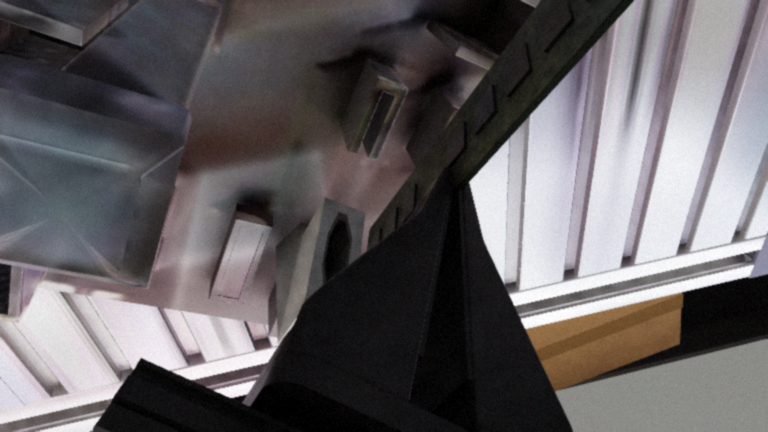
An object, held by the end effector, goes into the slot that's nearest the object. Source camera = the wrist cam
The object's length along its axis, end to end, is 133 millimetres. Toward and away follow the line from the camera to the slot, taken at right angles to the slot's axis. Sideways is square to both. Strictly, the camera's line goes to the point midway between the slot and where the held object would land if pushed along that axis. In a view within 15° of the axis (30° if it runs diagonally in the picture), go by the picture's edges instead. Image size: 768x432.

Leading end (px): [366, 261]
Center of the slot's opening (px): [337, 253]
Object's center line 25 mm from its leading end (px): [394, 227]
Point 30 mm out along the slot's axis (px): [367, 210]
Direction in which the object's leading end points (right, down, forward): [-0.42, 0.55, 0.73]
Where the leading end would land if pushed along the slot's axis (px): [352, 280]

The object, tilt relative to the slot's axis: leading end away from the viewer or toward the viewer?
Away

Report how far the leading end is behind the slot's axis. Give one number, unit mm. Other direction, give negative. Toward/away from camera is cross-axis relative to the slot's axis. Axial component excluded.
-6.7

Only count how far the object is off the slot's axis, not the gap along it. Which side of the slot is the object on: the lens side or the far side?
the lens side
